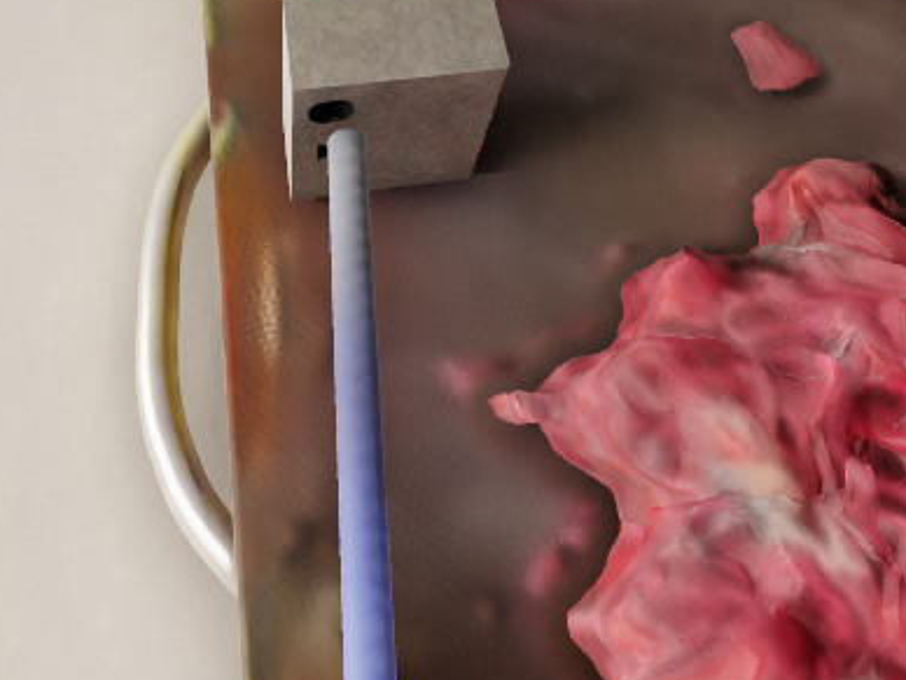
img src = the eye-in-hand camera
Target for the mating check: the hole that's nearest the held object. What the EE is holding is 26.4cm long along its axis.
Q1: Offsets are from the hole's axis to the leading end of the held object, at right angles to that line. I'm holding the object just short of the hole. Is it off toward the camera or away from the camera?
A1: It's off toward the camera.
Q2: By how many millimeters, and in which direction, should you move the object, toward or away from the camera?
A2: 1.7 mm away from the camera
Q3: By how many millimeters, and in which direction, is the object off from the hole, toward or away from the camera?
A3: 1.7 mm toward the camera
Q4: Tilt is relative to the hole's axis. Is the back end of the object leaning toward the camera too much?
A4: Yes
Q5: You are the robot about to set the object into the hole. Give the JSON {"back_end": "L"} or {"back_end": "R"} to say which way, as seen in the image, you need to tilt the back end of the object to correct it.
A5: {"back_end": "R"}
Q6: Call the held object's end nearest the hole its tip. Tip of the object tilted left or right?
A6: Right
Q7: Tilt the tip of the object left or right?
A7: Left
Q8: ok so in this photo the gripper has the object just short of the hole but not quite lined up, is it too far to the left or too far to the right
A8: too far to the right
